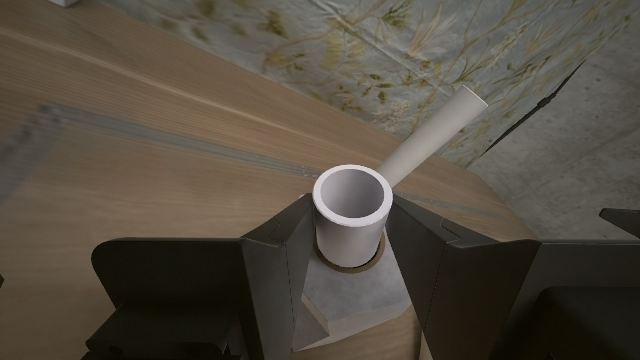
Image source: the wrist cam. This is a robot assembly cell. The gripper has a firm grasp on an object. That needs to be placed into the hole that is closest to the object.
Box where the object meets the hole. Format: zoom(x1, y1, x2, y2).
zoom(270, 170, 430, 330)
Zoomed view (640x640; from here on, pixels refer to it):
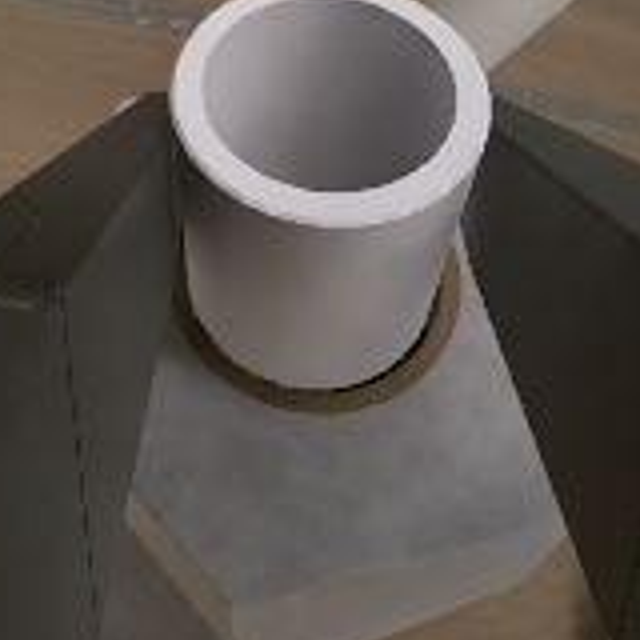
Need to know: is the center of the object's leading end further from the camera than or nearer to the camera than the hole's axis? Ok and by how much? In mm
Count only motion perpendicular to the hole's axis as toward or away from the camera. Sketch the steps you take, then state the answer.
Leading end at (308, 270), hole at (312, 266)
Gap along the axis ≈ 9.5 mm
Pushed straight in, it lands at (306, 300)
Its miss has a component of 35.2 px nearer to the camera
Scale that way ≈ 6.15 px/mm
Offset = 35.2 / 6.15 = 5.7 mm
Answer: 5.7 mm nearer
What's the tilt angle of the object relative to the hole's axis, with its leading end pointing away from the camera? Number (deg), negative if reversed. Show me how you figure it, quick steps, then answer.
If it were straight, the object would be seen about 28° from end-on
It's seen about 28° from end-on
Its rear end leans 28 - 28 = 0°
Answer: 0
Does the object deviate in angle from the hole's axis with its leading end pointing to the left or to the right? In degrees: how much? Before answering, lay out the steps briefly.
Leading end at (308, 270)
30 mm back along its center line: (321, 144)
If it were straight, that would be at (316, 144)
The difference has a component of 5.5 px to the right
At about 8.81 px/mm, that's 5.5 / 8.81 = 0.6 mm
Its rear end leans asin(0.6 / 30) = 1° that way, so its leading end points to the left
Answer: 1° left
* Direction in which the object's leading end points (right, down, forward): [0.04, 0.67, 0.74]
